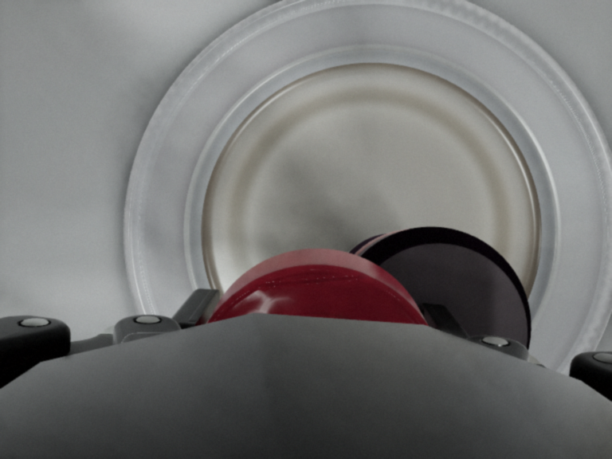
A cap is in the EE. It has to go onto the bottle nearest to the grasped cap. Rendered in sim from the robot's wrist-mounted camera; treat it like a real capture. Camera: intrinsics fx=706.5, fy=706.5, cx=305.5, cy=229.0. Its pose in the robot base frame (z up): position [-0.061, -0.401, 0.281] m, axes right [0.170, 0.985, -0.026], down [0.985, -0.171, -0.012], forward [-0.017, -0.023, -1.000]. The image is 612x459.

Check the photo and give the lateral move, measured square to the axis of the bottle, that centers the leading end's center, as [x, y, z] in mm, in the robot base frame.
[0.5, 29.1, 0.0]

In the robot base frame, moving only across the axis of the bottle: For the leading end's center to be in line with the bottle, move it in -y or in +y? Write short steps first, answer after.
Move right ≈ 28.7 mm, along [0.17, 0.99, 0.00]
Move down in the image ≈ -4.5 mm, along [0.99, -0.17, 0.00]
y: 28.7 × 0.99 + -4.5 × -0.17 = 29.2 mm
=> +y

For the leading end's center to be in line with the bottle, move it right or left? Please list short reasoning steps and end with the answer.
Leading end at (316,361), bottle at (438,331)
Gap along the axis ≈ 15.4 mm
Pushed straight on, it lands at (317,350)
Its miss has a component of 121.2 px left
Scale that way ≈ 4.22 px/mm
Offset = 121.2 / 4.22 = 28.7 mm
=> right

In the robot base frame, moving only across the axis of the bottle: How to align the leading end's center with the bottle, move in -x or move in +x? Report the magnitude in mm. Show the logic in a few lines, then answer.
Move right ≈ 28.7 mm, along [0.17, 0.99, 0.00]
Move down in the image ≈ -4.5 mm, along [0.99, -0.17, 0.00]
x: 28.7 × 0.17 + -4.5 × 0.99 = 0.4 mm
=> +x, 0.4 mm

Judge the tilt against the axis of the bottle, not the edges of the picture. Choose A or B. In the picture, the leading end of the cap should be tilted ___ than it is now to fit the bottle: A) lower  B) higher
A

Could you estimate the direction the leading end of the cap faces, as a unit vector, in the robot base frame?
[-0.13, 0.01, -0.99]

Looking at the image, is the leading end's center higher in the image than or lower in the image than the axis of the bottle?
lower

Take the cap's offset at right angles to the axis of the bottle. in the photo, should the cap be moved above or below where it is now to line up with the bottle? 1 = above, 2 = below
1
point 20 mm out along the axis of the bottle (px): (454,344)
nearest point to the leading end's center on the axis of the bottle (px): (450,341)
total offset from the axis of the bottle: 29.1 mm
